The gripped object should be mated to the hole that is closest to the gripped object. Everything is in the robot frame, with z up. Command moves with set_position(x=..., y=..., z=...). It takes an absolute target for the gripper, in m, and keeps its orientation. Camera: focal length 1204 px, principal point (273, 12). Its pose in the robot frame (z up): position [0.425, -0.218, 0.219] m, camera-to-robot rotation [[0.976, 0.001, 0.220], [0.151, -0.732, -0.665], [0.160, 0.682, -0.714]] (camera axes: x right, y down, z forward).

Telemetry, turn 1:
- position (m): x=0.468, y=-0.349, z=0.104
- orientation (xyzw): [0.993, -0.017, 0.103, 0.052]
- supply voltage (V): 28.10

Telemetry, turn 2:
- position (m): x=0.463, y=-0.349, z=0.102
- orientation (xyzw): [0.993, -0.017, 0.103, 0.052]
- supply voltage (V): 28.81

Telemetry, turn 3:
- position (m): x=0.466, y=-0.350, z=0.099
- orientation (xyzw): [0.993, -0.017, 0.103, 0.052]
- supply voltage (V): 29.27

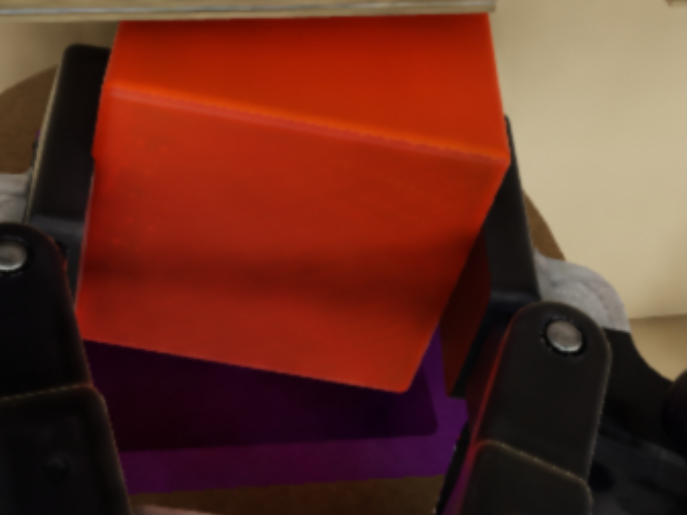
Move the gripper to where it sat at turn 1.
set_position(x=0.468, y=-0.349, z=0.104)
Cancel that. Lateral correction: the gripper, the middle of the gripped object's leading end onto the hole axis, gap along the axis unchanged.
set_position(x=0.465, y=-0.350, z=0.104)
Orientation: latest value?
[0.993, -0.017, 0.103, 0.052]
